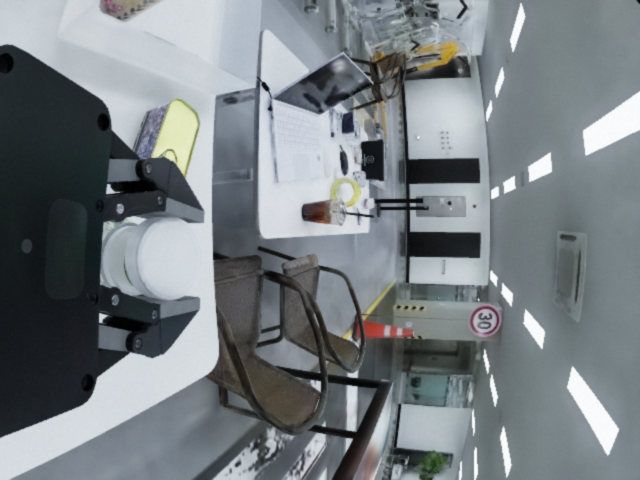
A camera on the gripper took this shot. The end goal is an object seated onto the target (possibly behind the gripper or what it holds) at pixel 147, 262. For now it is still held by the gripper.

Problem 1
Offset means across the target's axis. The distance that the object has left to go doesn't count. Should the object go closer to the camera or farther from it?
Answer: Farther

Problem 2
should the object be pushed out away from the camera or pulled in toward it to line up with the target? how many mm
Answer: pushed out away from the camera, 6.6 mm

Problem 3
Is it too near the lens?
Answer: Yes

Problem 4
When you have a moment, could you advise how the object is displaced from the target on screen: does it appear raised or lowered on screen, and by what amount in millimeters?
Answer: Raised, 2.6 mm

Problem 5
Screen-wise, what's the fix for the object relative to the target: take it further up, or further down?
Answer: Take it further down on the screen.

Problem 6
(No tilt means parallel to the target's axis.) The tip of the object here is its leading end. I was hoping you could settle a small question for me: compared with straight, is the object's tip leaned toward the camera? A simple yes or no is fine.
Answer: No

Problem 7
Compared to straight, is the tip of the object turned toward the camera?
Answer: No
